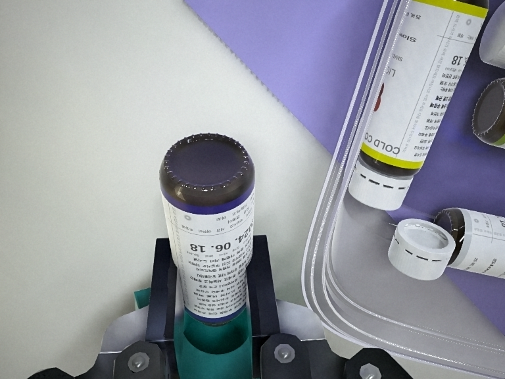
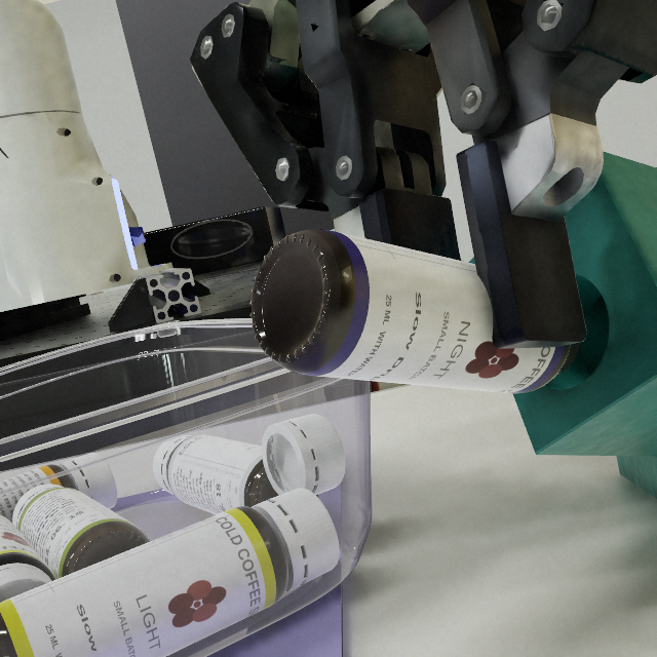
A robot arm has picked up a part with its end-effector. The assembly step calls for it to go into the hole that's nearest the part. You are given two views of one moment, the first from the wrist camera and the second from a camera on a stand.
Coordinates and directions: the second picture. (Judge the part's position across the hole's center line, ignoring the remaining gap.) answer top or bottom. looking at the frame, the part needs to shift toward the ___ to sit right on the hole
top
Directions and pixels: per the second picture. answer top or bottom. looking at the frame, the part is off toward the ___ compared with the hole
bottom
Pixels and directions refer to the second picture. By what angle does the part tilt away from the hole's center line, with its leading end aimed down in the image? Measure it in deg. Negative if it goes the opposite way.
1
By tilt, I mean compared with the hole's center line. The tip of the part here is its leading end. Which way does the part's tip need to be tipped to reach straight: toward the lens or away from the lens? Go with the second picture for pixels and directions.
Toward the lens, by 7°.
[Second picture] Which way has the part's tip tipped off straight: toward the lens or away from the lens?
Away from the lens, by 7°.
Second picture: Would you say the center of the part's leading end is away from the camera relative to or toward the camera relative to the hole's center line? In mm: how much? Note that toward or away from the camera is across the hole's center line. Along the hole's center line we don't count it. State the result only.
toward, 1.4 mm
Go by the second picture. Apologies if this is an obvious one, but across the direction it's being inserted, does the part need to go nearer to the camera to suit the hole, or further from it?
further
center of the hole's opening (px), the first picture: [216, 319]
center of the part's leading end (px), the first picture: [216, 305]
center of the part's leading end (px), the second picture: [547, 339]
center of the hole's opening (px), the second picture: [560, 330]
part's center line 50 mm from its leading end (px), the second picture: [377, 312]
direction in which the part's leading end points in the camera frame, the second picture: [0.76, 0.10, 0.64]
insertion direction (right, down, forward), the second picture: [0.83, 0.09, 0.55]
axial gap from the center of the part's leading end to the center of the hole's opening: 5.3 mm
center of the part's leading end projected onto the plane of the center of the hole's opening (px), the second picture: [564, 341]
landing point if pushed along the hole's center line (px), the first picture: [214, 313]
